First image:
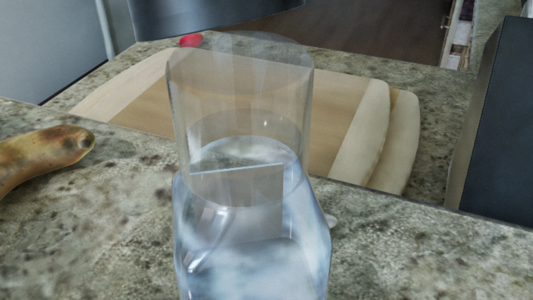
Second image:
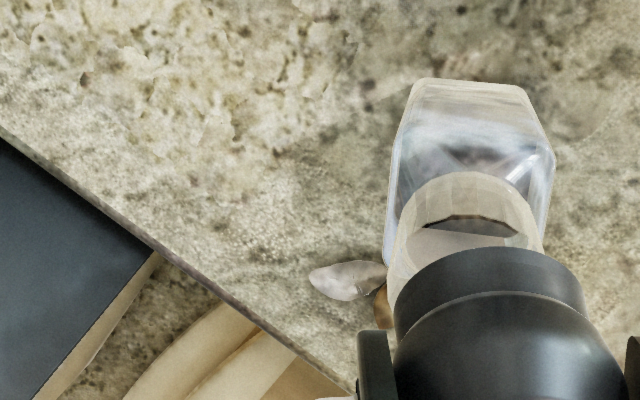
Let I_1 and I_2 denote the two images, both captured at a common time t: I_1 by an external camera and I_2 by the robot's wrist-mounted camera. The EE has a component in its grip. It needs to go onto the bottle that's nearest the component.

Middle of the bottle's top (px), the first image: x=239, y=58
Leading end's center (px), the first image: x=221, y=22
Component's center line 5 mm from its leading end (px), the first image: x=217, y=3
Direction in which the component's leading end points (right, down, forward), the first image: [0.21, 0.92, 0.32]
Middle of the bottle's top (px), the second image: x=467, y=292
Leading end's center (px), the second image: x=487, y=314
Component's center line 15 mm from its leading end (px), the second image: x=496, y=361
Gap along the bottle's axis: 12 mm
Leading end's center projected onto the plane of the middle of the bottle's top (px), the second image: x=485, y=293
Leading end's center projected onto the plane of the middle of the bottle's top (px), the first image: x=223, y=60

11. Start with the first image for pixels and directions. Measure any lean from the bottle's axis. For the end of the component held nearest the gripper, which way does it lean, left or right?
left

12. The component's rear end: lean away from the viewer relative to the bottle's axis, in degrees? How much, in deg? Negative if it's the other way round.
18

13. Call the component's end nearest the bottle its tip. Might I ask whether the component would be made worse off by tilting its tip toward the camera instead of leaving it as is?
Yes

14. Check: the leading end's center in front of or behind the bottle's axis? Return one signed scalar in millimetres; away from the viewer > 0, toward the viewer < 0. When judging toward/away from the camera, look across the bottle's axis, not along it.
-1

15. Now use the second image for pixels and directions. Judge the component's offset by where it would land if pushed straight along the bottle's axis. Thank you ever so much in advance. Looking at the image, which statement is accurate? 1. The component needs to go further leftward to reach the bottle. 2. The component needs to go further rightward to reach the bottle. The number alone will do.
1

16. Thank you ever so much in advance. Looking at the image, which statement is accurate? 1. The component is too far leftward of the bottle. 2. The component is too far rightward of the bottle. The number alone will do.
2
